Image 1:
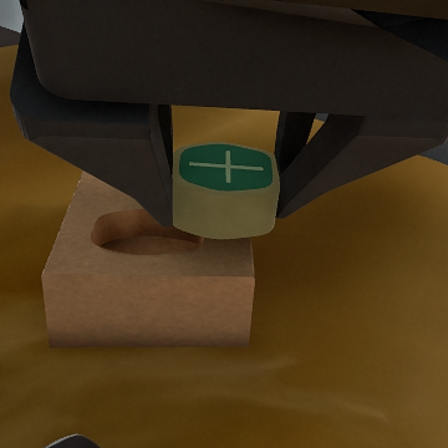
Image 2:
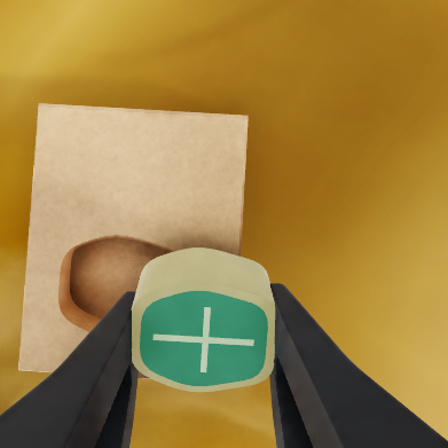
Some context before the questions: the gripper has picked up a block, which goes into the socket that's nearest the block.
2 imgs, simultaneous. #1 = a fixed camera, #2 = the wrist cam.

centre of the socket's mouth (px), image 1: (149, 230)
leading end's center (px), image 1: (222, 210)
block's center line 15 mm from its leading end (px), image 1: (226, 169)
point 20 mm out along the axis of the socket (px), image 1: (148, 169)
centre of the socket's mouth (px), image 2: (120, 286)
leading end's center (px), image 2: (203, 297)
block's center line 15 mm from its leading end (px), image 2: (203, 336)
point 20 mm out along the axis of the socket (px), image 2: (103, 315)
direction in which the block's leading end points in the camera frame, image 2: [0.01, -0.15, 0.99]
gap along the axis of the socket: 7.5 mm
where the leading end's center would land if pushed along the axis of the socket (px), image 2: (203, 288)
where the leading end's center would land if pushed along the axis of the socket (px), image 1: (221, 231)
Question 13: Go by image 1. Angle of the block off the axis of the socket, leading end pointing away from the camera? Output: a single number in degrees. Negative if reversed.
12
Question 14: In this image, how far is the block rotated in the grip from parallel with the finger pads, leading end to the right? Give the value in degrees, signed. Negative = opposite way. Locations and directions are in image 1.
-1
